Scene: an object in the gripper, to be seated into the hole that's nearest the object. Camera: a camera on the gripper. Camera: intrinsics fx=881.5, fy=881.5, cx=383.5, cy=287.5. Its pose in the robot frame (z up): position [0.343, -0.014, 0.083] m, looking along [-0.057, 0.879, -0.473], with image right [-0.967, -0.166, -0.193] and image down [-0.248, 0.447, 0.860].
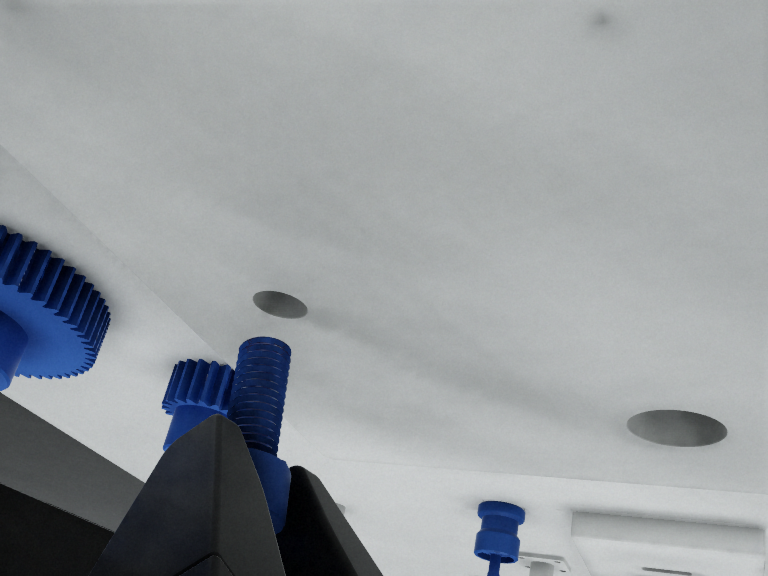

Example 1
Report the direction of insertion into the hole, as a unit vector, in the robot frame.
[0.00, 0.00, -1.00]
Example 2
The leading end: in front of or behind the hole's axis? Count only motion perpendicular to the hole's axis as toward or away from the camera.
in front
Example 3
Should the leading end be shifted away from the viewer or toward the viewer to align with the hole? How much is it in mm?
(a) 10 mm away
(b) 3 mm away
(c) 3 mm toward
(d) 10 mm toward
b
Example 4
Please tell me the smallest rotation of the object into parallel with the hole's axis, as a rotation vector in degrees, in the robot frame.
[-12, 6, 0]
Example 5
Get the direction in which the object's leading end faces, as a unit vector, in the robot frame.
[0.11, 0.21, -0.97]
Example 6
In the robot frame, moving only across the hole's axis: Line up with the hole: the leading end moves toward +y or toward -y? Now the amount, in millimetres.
+y, 3 mm
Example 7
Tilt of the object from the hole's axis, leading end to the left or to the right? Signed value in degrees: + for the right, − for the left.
-6
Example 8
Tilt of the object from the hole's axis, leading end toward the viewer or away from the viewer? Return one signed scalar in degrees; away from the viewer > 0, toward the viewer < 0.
12
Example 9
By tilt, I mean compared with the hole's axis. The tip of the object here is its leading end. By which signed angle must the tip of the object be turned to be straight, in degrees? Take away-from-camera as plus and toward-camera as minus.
-12°
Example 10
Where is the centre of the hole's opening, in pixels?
(280, 305)
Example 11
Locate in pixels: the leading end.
(265, 351)
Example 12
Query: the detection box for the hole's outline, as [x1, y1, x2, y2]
[253, 291, 306, 318]
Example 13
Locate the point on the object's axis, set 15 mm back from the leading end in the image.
(251, 436)
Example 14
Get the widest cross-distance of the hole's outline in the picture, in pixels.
55 px
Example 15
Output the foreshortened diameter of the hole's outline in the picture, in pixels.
24 px
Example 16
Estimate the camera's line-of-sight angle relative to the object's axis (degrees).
55°
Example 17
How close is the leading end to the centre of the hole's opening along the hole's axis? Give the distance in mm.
10 mm
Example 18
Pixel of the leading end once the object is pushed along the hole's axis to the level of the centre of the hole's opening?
(280, 297)
